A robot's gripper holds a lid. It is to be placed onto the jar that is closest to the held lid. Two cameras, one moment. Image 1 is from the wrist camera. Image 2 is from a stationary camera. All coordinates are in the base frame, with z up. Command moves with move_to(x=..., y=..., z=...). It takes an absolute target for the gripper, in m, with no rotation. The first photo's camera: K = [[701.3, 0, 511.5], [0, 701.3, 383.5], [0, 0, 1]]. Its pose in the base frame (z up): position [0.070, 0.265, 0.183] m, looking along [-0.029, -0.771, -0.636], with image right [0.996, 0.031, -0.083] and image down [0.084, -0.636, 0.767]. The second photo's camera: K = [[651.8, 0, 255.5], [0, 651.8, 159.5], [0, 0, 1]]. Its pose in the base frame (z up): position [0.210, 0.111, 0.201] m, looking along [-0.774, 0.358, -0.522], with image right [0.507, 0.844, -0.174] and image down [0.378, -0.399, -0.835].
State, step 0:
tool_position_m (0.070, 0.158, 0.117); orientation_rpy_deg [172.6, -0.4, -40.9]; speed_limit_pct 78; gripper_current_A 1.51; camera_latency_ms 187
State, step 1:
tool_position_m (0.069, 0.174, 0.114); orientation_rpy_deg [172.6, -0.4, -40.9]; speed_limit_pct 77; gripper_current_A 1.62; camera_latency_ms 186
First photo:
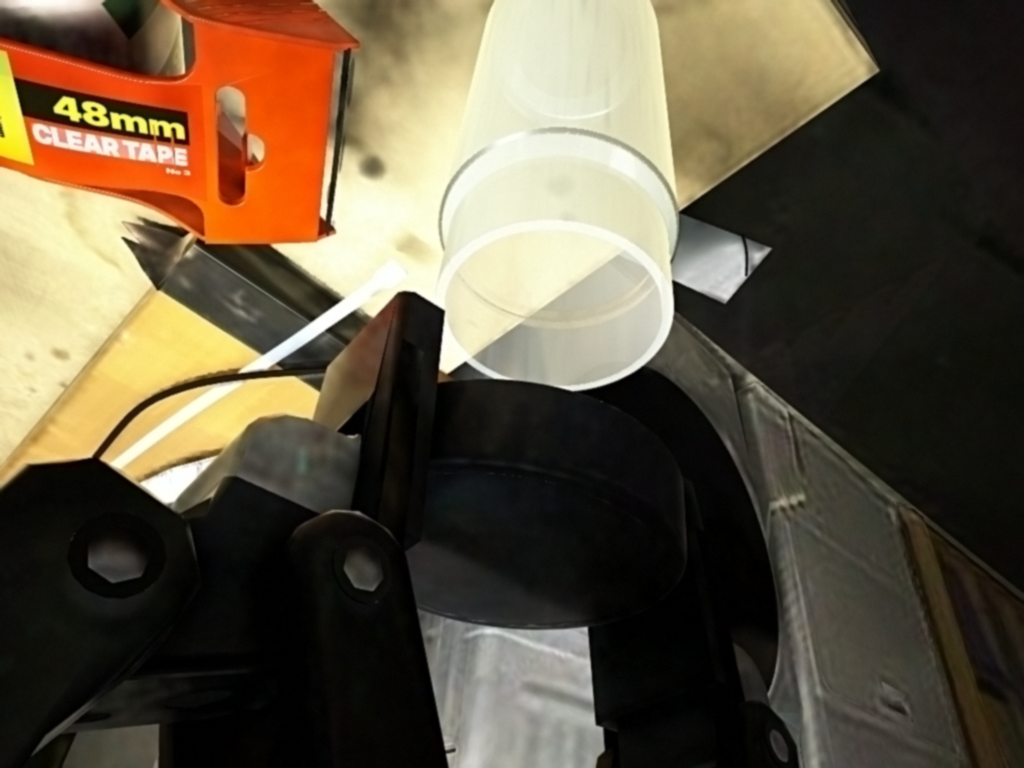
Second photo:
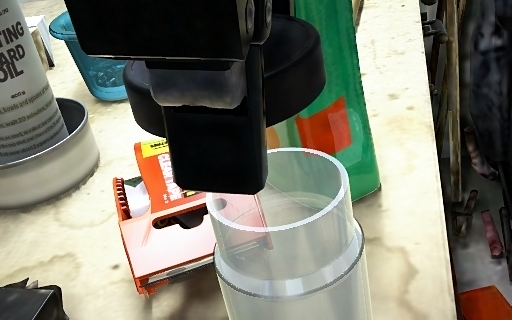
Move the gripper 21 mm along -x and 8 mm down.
move_to(x=0.048, y=0.174, z=0.106)
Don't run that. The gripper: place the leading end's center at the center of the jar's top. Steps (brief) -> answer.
Now at (0.069, 0.174, 0.114)
Move by (0.005, 0.006, -0.031)
x: 0.069 + 0.005 = 0.074
y: 0.174 + 0.006 = 0.180
z: 0.114 - 0.031 = 0.083
Final answer: move_to(x=0.074, y=0.180, z=0.083)
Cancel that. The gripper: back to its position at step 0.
move_to(x=0.070, y=0.158, z=0.117)
